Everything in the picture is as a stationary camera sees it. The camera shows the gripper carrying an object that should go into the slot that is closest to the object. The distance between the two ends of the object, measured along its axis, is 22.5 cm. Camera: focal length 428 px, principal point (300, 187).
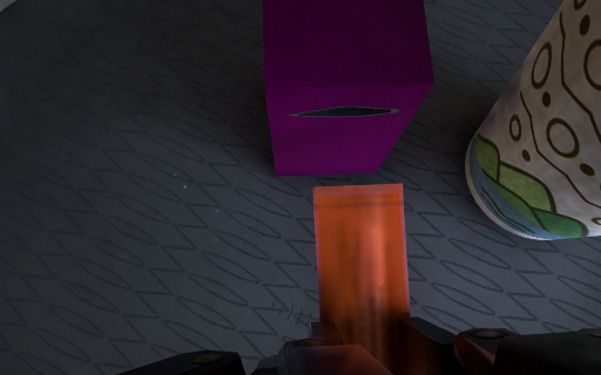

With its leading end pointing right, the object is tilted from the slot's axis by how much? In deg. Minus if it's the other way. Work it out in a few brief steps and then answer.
Leading end at (357, 184)
30 mm back along its center line: (363, 289)
If it were straight, that would be at (366, 290)
The difference has a component of 2.9 px left
At about 3.62 px/mm, that's 2.9 / 3.62 = 0.8 mm
Its tail end leans asin(0.8 / 30) = 2° that way, so its leading end points right
Answer: 2

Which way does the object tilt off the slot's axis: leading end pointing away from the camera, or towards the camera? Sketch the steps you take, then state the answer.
If it were straight, the object would be seen about 75° from end-on
It's seen about 86° from end-on
Its tail end leans 86 - 75 = 11° away from the camera, so its leading end points towards the camera
Answer: towards

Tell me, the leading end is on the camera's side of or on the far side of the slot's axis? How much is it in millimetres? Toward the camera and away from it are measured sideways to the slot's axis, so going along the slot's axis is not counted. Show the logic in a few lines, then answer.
Leading end at (357, 184), slot at (343, 112)
Gap along the axis ≈ 21.2 mm
Pushed straight in, it lands at (352, 117)
Its miss has a component of 6.2 px away from the camera
Scale that way ≈ 1.38 px/mm
Offset = 6.2 / 1.38 = 4.5 mm
Answer: 4.5 mm to the far side

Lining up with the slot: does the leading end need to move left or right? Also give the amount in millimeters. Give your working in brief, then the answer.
Leading end at (357, 184), slot at (343, 112)
Gap along the axis ≈ 21.2 mm
Pushed straight in, it lands at (352, 117)
Its miss has a component of 7.7 px right
Scale that way ≈ 3.38 px/mm
Offset = 7.7 / 3.38 = 2.3 mm
Answer: 2.3 mm left
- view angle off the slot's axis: 66°
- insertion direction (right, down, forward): [-0.05, -0.97, 0.26]
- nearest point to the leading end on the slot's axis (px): (349, 181)
